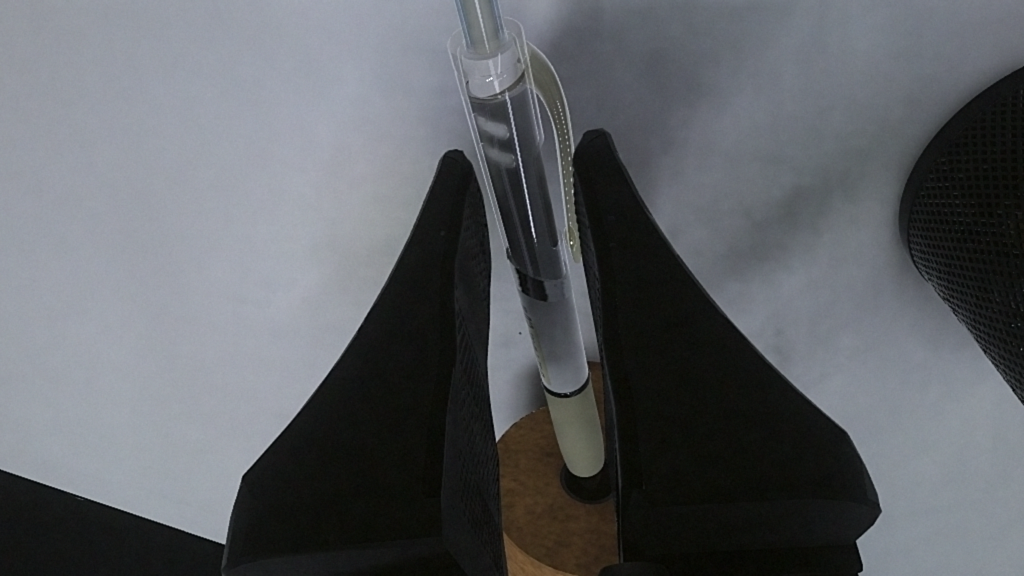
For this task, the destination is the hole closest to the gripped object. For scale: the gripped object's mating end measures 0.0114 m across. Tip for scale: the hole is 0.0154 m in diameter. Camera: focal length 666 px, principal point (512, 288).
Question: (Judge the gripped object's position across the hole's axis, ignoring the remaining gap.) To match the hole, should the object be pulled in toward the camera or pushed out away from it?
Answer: Pushed out
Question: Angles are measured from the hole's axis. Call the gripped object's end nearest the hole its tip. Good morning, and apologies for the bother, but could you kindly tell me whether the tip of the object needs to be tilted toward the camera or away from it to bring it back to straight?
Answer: Toward
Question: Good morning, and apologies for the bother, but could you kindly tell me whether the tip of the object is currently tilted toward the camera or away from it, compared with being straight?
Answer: Away
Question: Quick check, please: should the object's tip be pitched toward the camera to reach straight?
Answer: Yes
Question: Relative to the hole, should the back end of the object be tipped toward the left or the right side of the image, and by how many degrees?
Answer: Toward the right side, 9 degrees
